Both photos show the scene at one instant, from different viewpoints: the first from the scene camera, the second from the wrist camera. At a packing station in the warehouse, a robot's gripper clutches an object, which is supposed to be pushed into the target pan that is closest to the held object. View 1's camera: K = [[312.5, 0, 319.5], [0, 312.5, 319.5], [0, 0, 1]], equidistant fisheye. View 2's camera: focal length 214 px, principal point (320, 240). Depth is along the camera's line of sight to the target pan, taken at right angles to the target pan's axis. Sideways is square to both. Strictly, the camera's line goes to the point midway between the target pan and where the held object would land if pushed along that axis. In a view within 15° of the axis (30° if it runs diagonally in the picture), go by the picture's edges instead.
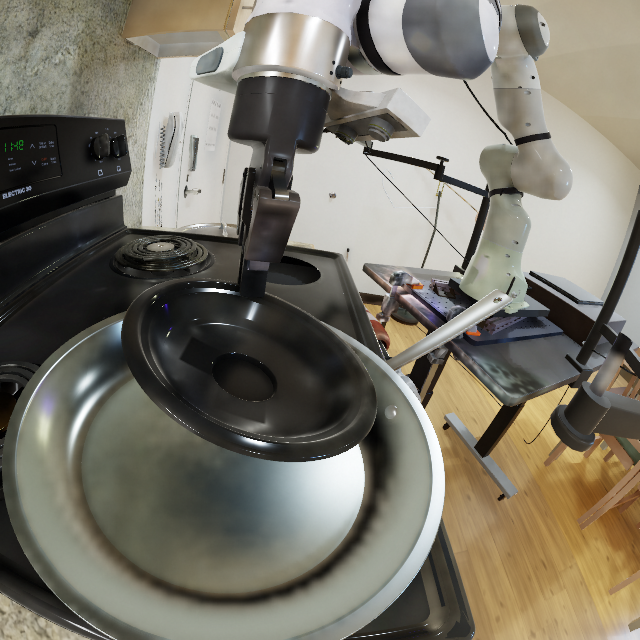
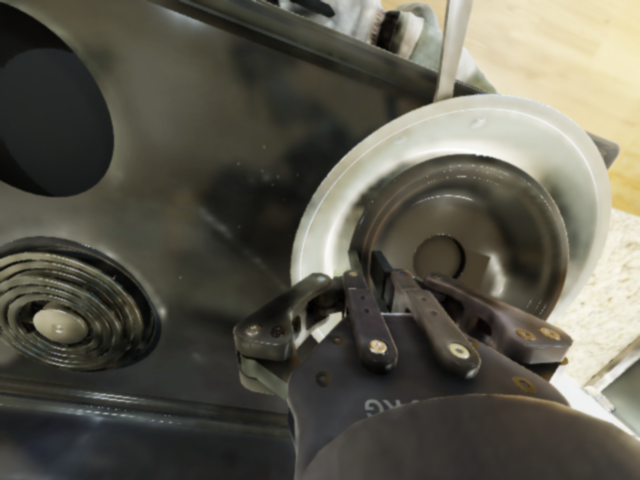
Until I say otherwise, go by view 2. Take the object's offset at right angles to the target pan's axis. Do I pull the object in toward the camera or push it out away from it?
Push it out away from the camera, 24.1 mm.
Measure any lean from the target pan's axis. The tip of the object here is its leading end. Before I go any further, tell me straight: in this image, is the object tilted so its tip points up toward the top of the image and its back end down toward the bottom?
No
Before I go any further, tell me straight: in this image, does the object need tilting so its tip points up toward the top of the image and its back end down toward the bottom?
Yes
